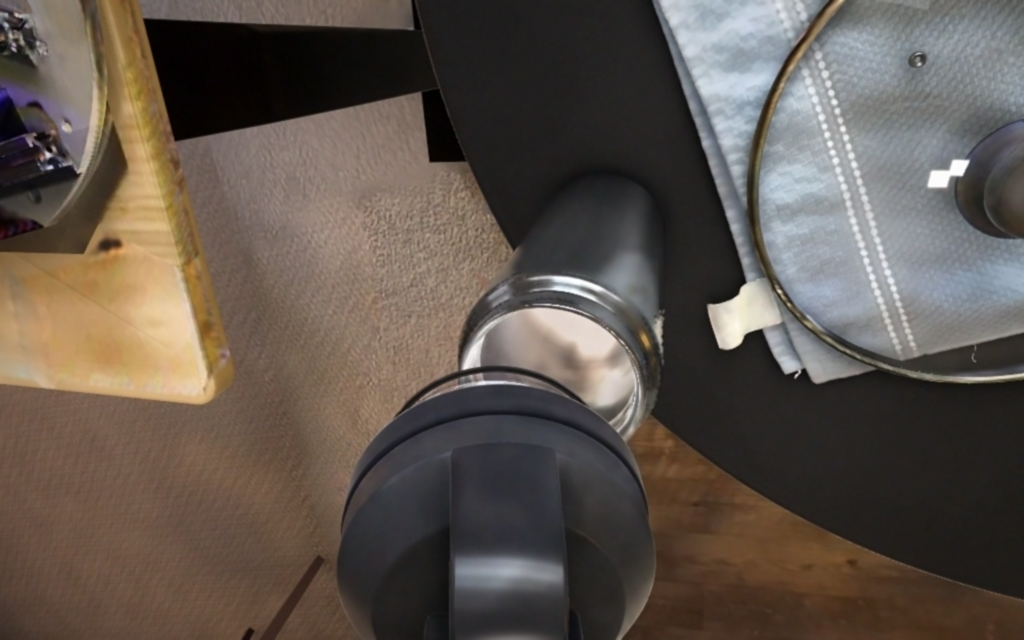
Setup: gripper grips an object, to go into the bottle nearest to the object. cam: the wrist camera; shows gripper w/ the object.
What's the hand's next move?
Swing the object's back end 14° left and 6° away from the camera, pivoting on its leading end. Move the object 9 mm right and 6 mm away from the camera. Then push it straight in.
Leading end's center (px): [494, 463]
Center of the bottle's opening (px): [548, 391]
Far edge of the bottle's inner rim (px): [522, 459]
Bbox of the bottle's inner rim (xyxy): [462, 309, 640, 465]
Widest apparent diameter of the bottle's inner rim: 180 px
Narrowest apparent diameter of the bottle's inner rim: 153 px
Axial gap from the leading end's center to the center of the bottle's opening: 59 mm
